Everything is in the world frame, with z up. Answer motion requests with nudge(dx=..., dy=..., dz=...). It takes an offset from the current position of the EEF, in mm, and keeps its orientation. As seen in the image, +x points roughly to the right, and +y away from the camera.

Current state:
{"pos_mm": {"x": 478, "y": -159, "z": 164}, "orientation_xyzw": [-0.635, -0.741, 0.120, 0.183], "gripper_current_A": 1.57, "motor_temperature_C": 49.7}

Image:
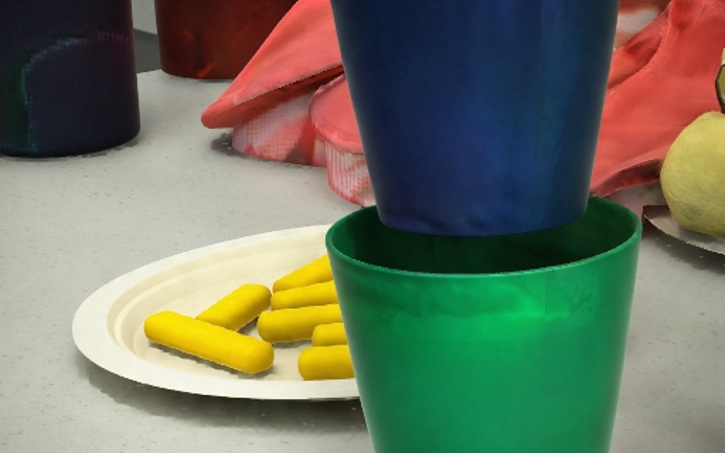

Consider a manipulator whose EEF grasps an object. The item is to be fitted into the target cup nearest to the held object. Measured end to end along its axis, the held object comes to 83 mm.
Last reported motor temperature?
49.7 C
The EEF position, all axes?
{"x": 478, "y": -159, "z": 164}
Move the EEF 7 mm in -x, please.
nudge(dx=-7, dy=0, dz=0)
